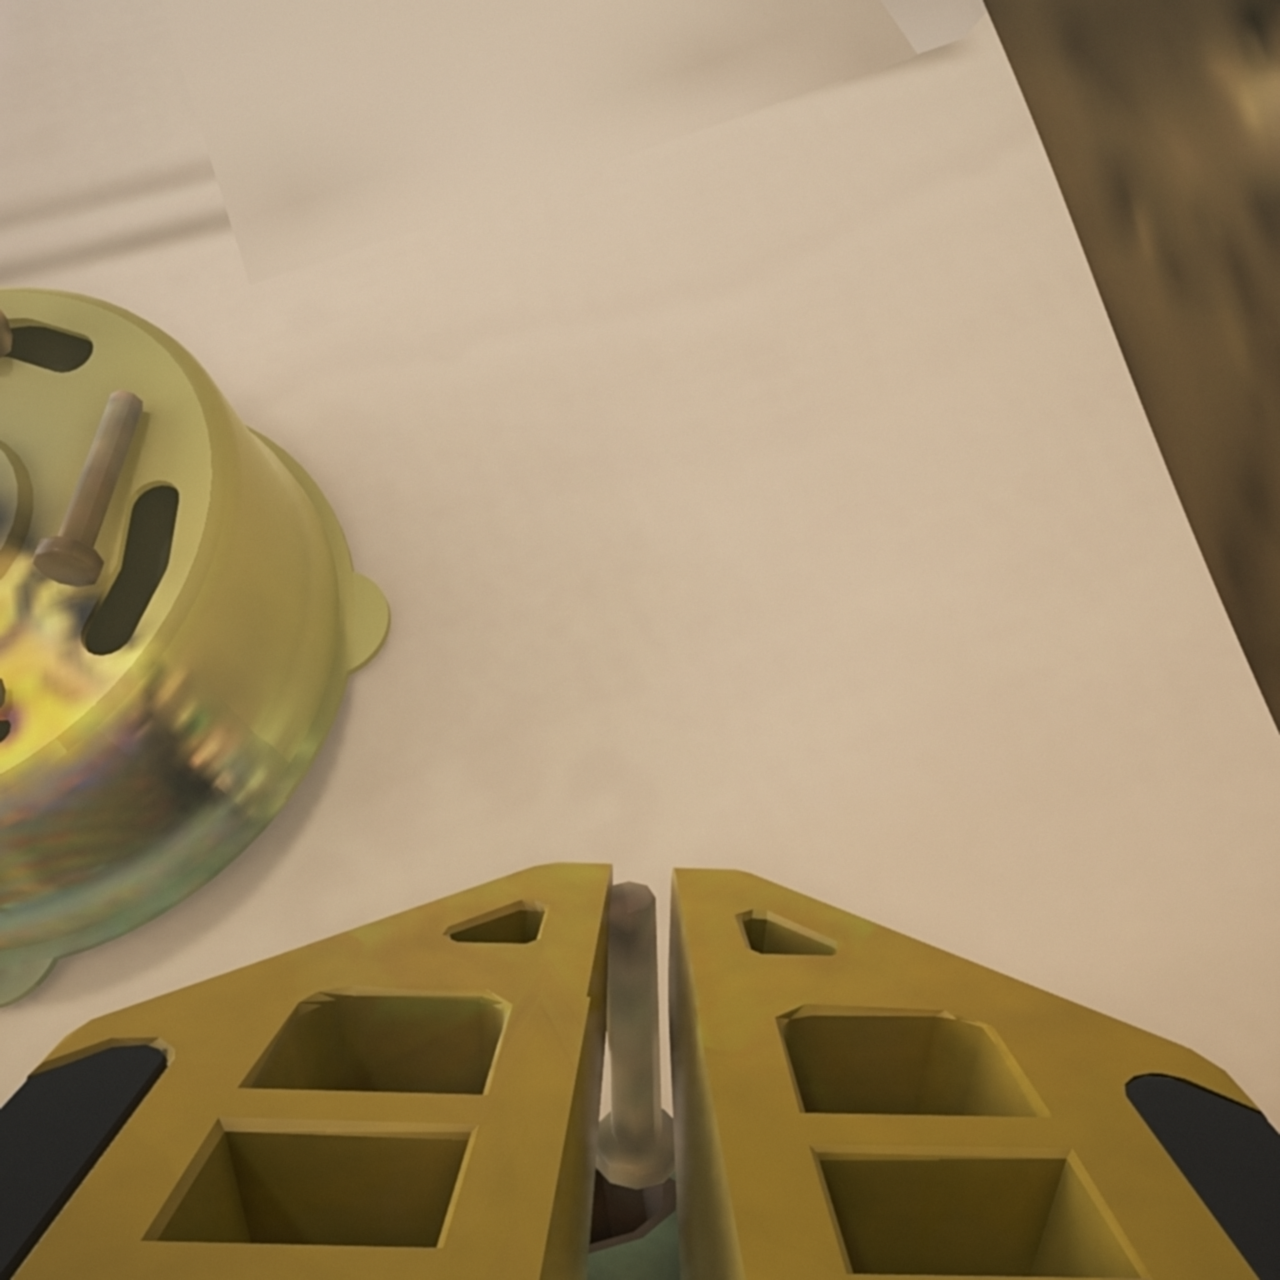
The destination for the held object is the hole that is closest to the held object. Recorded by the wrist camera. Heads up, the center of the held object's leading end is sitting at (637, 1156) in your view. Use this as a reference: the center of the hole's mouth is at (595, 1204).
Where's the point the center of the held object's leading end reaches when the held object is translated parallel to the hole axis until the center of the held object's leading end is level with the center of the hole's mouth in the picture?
(644, 1198)
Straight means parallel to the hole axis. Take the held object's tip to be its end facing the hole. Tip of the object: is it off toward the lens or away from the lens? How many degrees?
Away from the lens, 18°
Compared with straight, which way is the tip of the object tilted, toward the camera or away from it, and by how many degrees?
Away from the camera, 18°
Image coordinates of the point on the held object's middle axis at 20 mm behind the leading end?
(630, 943)
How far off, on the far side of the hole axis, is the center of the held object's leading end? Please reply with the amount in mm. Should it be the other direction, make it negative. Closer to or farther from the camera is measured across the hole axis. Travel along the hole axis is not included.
-0.5
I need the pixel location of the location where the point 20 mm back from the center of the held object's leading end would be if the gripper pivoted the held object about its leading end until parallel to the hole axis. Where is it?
(599, 905)
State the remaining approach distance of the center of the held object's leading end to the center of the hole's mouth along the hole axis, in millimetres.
3.5 mm
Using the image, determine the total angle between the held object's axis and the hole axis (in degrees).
19°
